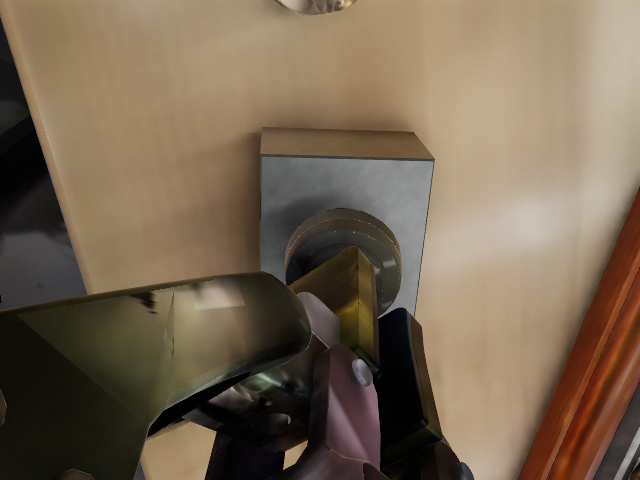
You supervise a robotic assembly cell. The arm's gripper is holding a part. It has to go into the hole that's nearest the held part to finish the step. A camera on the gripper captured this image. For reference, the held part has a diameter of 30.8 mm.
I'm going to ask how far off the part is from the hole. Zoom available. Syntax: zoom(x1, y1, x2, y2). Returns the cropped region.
zoom(200, 110, 460, 370)
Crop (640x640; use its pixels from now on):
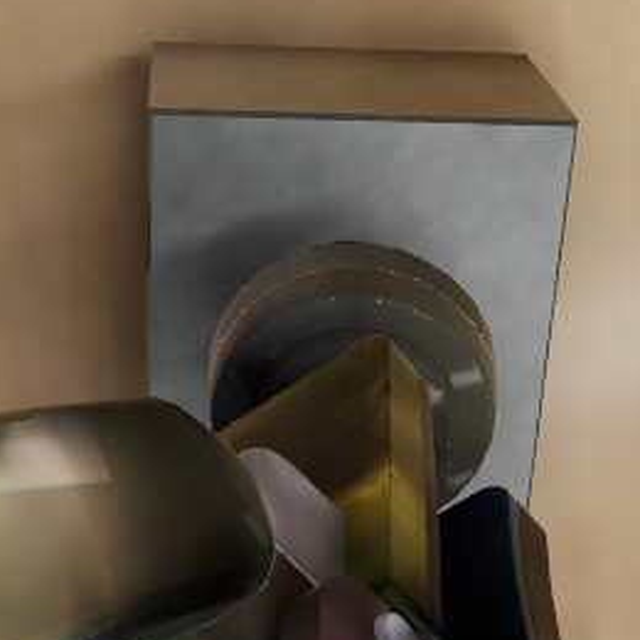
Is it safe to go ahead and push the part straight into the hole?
Not yet. Tilt the part's tail end 6° right and 2° towards the camera, pivoting on its leading end. Shift the part 7.6 mm away from the camera. Then slide it straight in.
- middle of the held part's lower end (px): [352, 372]
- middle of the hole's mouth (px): [347, 367]
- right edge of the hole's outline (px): [480, 338]
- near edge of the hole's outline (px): [320, 244]
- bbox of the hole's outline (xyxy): [212, 241, 482, 484]
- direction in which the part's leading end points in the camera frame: [0.03, -0.47, 0.88]
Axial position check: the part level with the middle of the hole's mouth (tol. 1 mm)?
no
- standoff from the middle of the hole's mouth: 16.6 mm
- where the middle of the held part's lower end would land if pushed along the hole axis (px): [338, 310]
